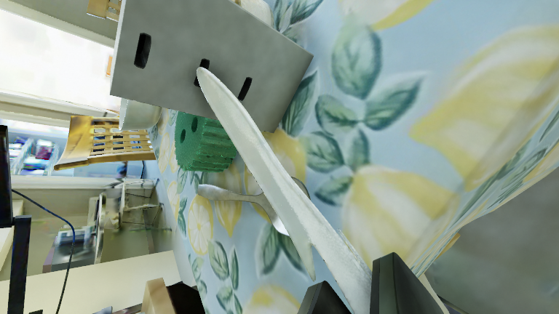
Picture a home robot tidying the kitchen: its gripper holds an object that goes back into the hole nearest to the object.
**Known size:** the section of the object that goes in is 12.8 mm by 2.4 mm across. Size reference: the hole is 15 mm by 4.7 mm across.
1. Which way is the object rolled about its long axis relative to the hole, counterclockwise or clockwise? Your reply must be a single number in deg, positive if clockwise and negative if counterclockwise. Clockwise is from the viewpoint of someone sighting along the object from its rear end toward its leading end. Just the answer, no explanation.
8

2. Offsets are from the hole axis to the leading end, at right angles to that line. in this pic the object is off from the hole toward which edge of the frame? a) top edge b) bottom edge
a

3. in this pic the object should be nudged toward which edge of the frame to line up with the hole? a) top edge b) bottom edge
b

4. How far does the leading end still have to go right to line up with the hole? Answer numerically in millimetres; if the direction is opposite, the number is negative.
2.1

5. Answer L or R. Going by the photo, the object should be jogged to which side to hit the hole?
R

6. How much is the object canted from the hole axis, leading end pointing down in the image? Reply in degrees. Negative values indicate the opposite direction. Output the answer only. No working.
-17
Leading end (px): [198, 68]
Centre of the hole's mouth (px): [202, 73]
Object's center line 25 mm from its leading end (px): [220, 99]
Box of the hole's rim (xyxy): [194, 59, 209, 86]
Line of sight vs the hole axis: 23°
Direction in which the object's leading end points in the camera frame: [-0.56, -0.75, 0.35]
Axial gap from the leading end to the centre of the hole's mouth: 4.4 mm
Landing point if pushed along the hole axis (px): [196, 66]
